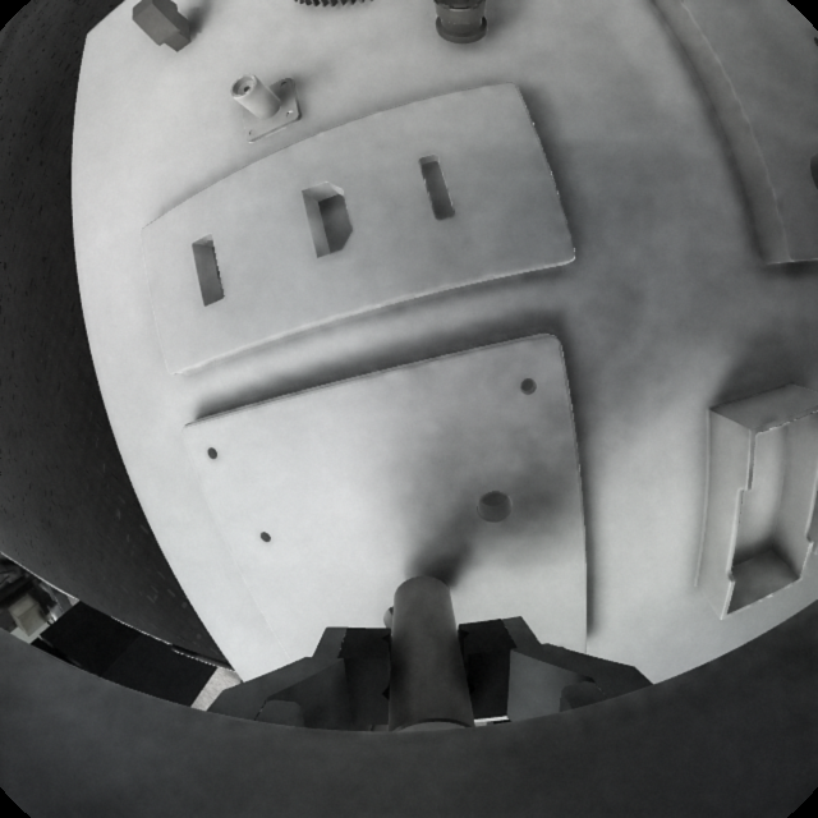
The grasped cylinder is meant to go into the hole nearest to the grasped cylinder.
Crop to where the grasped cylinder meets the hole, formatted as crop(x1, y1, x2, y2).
crop(250, 450, 580, 780)
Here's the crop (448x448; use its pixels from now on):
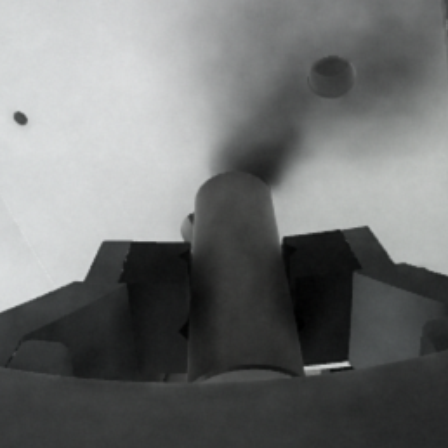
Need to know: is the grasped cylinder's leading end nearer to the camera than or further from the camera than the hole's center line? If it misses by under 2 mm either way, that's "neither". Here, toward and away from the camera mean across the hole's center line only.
Nearer
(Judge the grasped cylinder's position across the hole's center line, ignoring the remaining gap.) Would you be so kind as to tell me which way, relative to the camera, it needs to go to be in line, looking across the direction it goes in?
Away from the camera
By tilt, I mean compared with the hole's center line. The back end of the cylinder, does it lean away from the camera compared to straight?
No
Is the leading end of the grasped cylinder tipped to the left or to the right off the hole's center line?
Left
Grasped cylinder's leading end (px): (233, 201)
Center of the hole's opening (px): (217, 235)
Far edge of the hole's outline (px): (212, 257)
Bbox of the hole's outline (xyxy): [181, 208, 254, 258]
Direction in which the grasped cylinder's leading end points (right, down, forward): [-0.01, -0.12, 0.99]
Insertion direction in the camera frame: [0.15, -0.24, 0.96]
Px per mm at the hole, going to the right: 4.3
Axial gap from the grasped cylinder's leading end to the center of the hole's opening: 5.6 mm
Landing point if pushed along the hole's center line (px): (236, 185)
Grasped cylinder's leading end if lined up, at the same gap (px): (213, 251)
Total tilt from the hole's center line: 11 degrees
